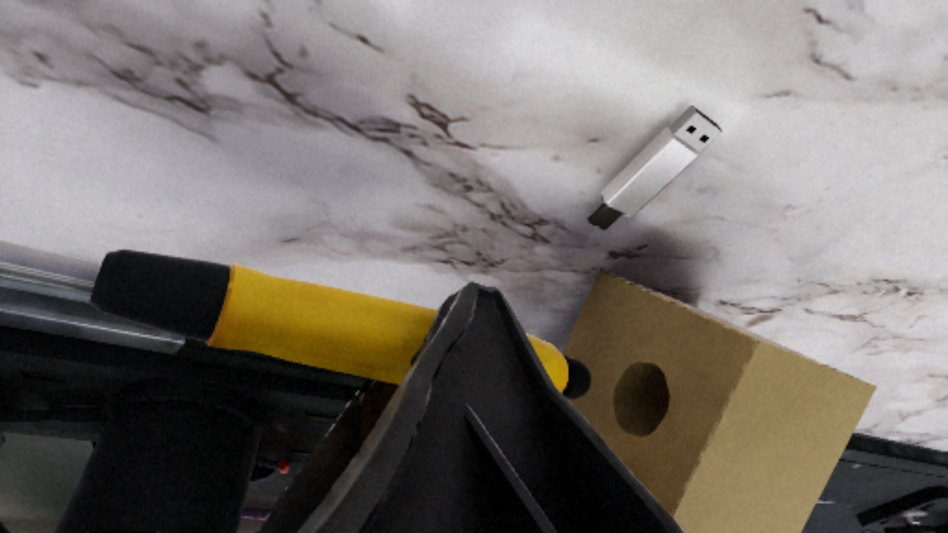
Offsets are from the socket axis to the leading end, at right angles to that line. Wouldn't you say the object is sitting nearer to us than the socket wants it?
No
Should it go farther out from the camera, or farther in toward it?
Farther in toward the camera, 8 mm.
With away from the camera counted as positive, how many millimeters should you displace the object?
-8 mm
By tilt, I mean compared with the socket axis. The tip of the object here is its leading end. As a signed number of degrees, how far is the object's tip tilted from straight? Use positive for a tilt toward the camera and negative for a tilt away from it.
-10°
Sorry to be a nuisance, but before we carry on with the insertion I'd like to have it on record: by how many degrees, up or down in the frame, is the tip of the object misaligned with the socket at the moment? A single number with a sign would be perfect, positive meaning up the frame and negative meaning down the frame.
+3°
